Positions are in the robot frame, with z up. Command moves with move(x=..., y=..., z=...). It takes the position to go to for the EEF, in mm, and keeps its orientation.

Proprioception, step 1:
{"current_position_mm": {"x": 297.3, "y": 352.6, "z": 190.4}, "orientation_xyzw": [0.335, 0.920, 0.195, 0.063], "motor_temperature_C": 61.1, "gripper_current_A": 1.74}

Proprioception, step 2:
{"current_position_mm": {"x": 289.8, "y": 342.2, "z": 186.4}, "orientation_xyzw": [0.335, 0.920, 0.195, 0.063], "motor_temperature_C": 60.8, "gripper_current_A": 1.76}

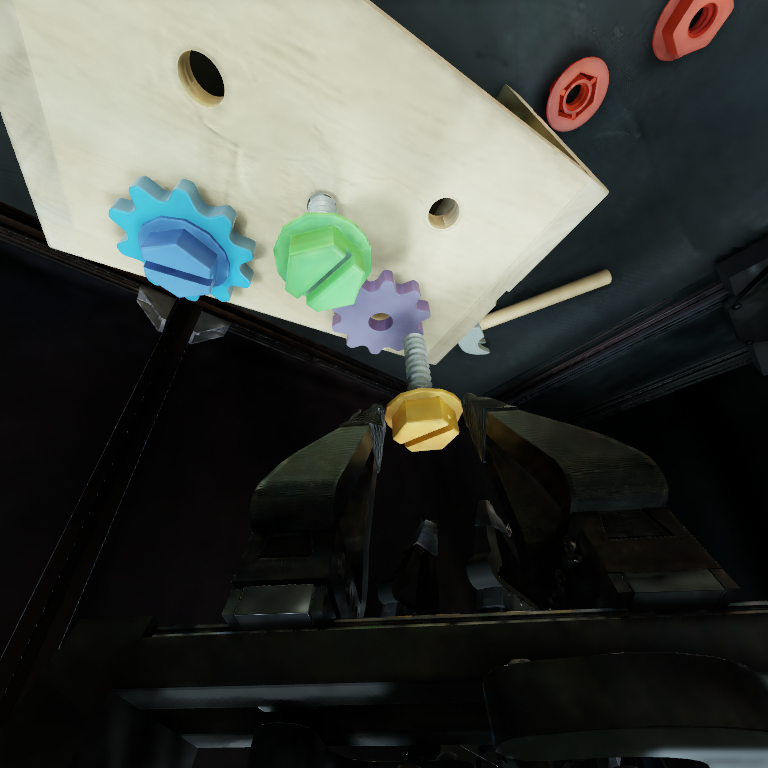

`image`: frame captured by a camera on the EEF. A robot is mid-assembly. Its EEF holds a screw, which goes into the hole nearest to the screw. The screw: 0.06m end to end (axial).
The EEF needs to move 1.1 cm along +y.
move(x=289.8, y=353.2, z=186.4)

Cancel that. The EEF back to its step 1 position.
move(x=297.3, y=352.6, z=190.4)
